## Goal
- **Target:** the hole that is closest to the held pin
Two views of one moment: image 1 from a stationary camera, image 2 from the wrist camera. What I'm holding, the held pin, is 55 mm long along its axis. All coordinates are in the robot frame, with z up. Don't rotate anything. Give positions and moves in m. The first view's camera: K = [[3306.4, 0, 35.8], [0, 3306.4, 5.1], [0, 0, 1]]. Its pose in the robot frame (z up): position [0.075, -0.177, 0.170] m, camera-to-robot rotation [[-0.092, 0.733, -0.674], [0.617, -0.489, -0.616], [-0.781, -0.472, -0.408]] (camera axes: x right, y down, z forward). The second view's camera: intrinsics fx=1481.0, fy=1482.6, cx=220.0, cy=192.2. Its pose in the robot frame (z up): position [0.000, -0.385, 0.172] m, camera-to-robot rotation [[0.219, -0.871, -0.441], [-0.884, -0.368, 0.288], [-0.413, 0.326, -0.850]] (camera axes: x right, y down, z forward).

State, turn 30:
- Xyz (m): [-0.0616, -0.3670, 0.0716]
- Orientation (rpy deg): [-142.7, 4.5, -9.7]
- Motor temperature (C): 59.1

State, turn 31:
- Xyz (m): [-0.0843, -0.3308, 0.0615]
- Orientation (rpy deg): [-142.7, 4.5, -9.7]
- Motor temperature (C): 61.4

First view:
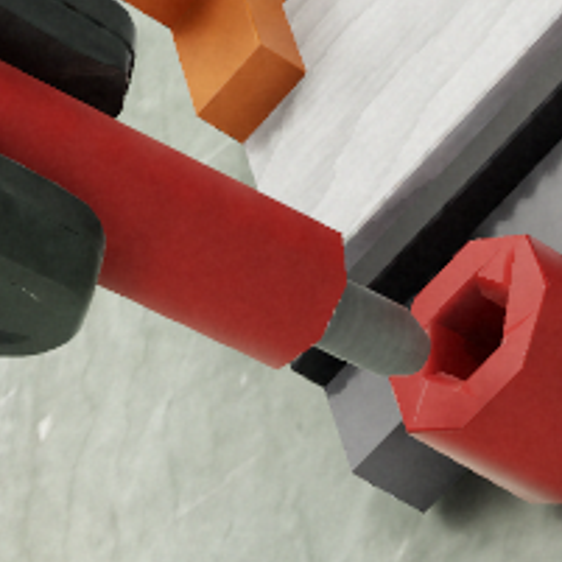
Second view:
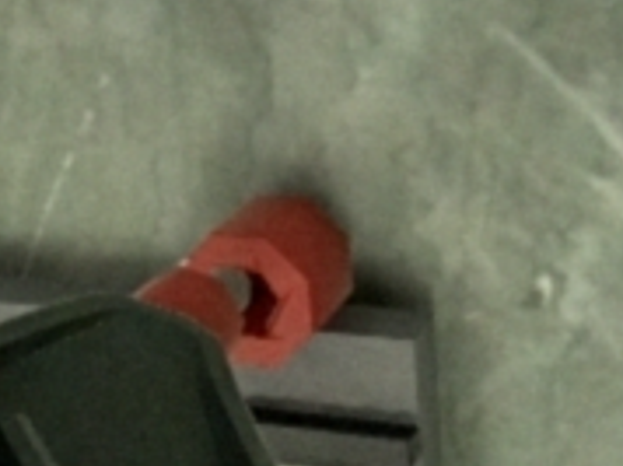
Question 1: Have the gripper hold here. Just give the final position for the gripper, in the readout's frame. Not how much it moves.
[-0.0843, -0.3308, 0.0615]

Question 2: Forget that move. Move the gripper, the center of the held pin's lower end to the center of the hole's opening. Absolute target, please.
[-0.0895, -0.3308, 0.0562]

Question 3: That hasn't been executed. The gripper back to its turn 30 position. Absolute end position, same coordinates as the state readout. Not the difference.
[-0.0616, -0.3670, 0.0716]
